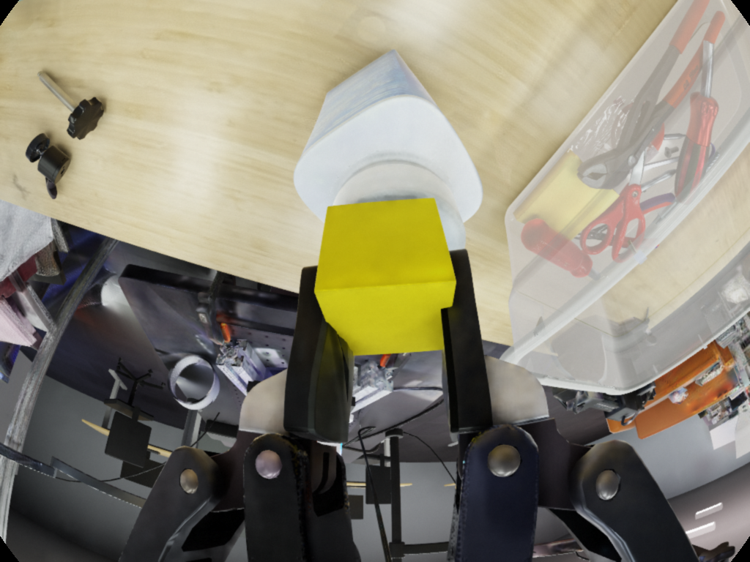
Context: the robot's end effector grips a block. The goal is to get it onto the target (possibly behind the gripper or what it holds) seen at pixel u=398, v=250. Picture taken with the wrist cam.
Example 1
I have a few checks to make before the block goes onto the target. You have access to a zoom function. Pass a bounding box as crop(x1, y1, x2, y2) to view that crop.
crop(170, 0, 520, 350)
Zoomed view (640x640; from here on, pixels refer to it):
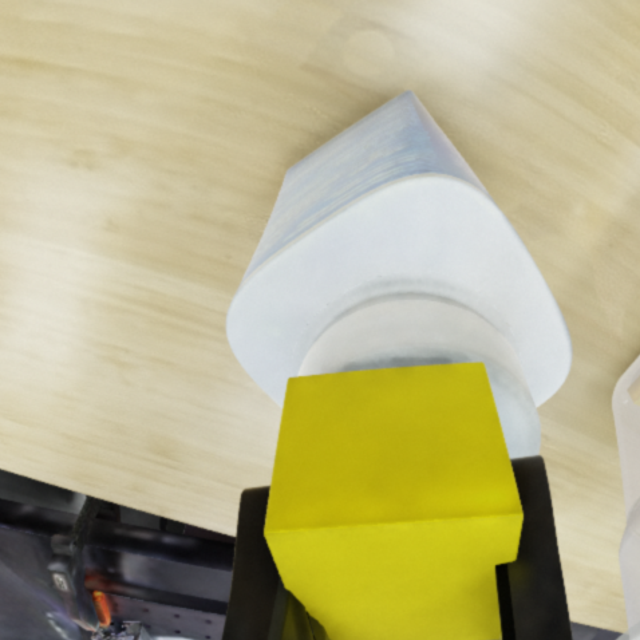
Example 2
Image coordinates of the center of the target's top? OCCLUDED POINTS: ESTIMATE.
(417, 457)
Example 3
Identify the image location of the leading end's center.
(392, 440)
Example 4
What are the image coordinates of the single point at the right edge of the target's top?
(542, 449)
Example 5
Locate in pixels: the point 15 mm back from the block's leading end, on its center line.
(396, 523)
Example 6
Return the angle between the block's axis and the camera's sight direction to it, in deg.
42
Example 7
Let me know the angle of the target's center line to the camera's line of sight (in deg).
44
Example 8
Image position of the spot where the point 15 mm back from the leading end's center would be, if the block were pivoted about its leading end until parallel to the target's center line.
(396, 522)
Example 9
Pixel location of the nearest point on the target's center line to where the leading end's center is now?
(418, 476)
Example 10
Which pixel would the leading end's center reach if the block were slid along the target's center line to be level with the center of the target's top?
(391, 421)
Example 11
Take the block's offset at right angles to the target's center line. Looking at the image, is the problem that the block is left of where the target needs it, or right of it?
It's left of it.
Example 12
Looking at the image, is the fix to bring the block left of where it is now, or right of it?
The fix is to bring it right.
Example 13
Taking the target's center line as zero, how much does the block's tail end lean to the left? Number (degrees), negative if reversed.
0
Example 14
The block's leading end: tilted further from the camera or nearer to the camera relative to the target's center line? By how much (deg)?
0°
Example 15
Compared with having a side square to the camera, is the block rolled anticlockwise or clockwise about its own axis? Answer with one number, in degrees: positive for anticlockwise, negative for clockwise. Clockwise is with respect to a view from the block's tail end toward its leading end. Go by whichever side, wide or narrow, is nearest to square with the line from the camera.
2
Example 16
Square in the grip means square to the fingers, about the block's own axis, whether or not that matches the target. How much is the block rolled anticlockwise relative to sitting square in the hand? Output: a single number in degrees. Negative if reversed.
-6
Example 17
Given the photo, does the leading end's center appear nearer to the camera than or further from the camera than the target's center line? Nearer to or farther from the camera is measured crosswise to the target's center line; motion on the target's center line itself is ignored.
Nearer
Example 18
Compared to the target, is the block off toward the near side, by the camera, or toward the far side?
Toward the near side, 7.5 mm.
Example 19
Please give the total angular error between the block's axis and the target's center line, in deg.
0
